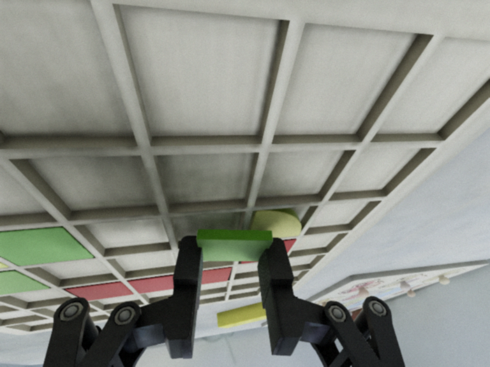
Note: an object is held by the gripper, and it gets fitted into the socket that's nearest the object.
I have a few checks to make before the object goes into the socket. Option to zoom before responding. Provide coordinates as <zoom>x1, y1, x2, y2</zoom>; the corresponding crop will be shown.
<zoom>110, 140, 310, 340</zoom>
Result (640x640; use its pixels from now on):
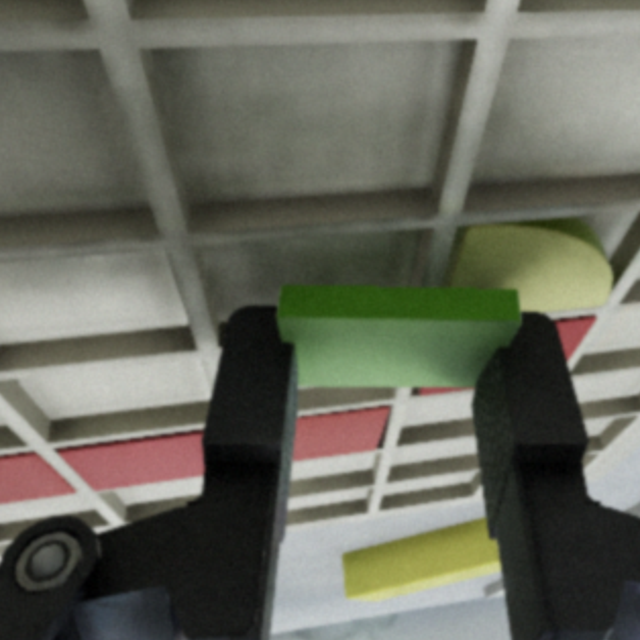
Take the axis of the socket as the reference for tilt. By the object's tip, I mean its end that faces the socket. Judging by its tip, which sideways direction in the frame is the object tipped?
Right
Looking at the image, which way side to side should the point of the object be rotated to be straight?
Left
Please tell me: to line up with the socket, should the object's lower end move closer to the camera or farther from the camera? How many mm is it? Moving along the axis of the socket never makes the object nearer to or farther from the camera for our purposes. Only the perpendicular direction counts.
0.0 mm
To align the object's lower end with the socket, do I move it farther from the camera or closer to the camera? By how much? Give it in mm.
0.0 mm
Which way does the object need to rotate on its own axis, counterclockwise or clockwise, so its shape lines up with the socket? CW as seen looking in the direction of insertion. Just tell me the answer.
Clockwise
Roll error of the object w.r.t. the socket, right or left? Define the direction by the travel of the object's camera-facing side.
Left
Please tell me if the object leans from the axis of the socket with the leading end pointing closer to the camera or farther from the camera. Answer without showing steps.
Closer
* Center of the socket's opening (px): [317, 292]
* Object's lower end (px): [395, 327]
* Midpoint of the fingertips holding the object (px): [391, 375]
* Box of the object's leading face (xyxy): [279, 284, 520, 360]
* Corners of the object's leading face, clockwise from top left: [279, 284], [520, 289], [483, 360], [294, 358]
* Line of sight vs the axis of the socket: 63°
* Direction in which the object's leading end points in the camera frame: [-0.02, -0.83, 0.56]
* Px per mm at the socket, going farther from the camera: 3.7
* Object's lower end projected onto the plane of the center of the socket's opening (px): [388, 282]
